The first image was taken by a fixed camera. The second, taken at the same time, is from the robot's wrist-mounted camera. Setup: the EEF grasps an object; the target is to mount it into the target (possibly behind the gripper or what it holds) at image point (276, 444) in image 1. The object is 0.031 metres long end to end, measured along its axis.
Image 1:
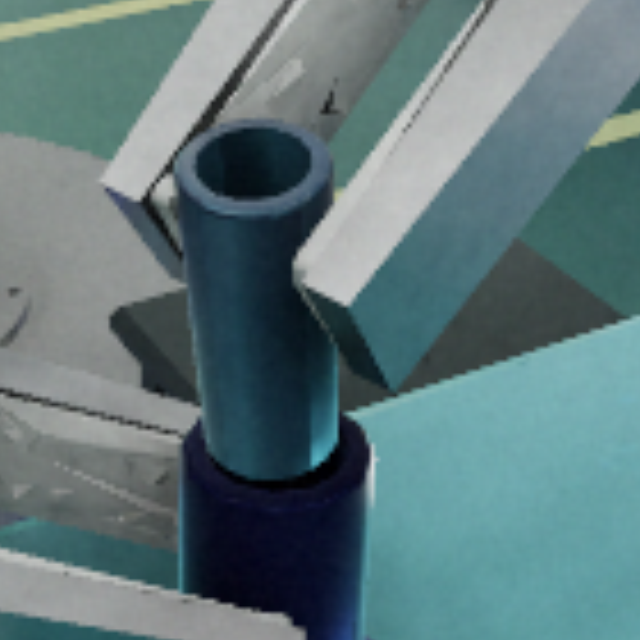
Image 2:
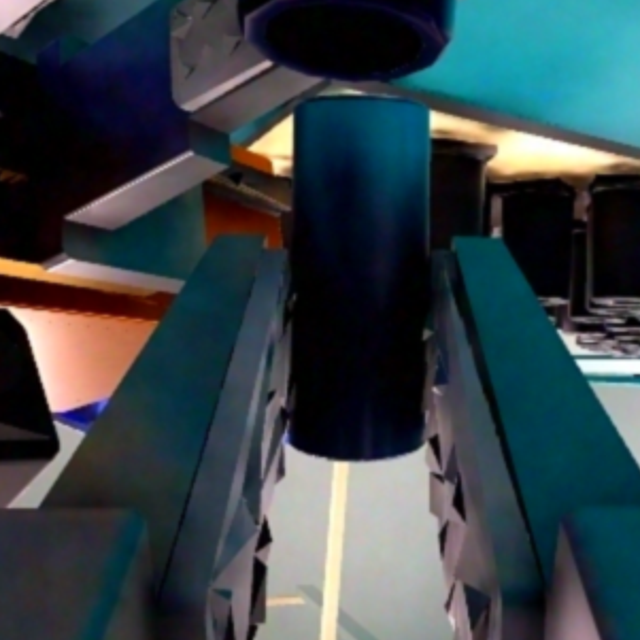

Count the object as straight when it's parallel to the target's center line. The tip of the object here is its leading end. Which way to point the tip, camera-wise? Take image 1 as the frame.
Toward the camera.
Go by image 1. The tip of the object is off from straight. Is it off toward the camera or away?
away
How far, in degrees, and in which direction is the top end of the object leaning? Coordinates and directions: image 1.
3° to the left
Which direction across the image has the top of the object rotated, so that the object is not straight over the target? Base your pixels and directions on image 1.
Left
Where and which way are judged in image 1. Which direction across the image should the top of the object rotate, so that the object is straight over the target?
Right
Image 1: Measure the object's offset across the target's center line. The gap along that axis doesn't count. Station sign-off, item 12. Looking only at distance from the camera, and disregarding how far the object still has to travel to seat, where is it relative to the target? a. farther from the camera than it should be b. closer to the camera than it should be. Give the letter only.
b
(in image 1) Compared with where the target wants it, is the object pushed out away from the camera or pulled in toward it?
Pulled in
